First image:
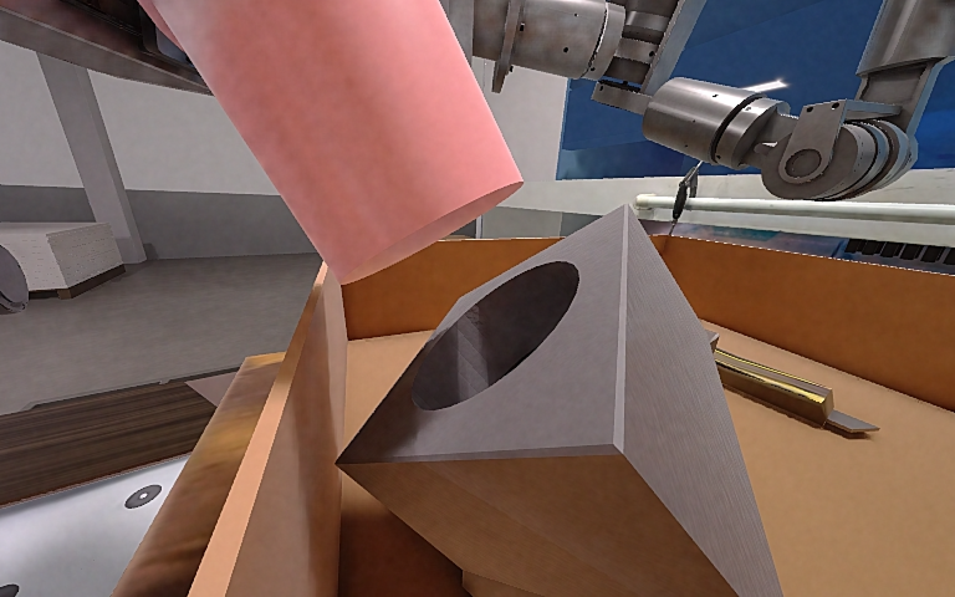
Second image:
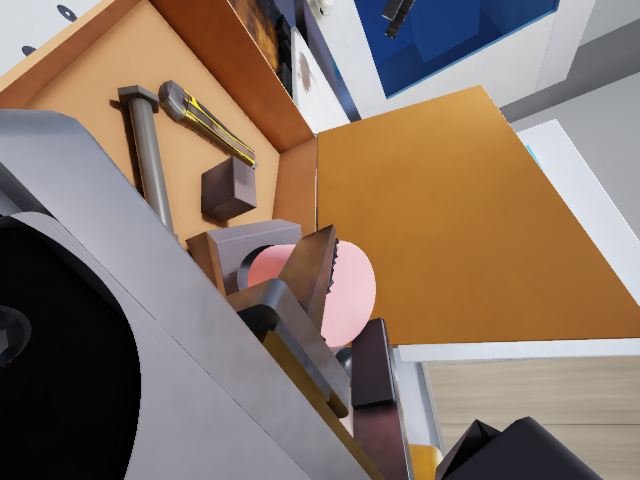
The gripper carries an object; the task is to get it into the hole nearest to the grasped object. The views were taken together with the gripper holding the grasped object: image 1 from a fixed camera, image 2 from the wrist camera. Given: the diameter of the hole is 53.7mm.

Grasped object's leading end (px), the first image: [434, 235]
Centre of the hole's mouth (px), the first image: [488, 325]
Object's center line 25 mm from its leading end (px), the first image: [383, 144]
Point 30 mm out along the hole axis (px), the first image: [413, 237]
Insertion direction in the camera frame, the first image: [0.62, 0.74, 0.24]
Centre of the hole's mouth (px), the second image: [268, 274]
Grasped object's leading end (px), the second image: [280, 278]
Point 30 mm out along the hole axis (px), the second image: [282, 286]
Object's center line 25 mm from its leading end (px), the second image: [296, 282]
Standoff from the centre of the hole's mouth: 27.1 mm
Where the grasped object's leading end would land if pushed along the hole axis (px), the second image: [268, 268]
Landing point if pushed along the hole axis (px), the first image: [497, 311]
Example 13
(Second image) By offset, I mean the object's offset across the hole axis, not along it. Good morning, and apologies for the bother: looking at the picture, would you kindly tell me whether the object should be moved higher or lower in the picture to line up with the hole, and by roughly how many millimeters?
Lower, by 6.1 mm
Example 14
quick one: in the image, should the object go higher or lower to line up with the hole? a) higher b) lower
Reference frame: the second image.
b
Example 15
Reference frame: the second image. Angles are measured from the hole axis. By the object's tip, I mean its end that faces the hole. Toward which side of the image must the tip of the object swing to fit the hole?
Right
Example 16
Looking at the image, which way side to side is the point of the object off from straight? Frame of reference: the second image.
Left
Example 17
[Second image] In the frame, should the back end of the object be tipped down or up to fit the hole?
down
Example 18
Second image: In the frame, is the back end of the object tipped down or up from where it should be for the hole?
up
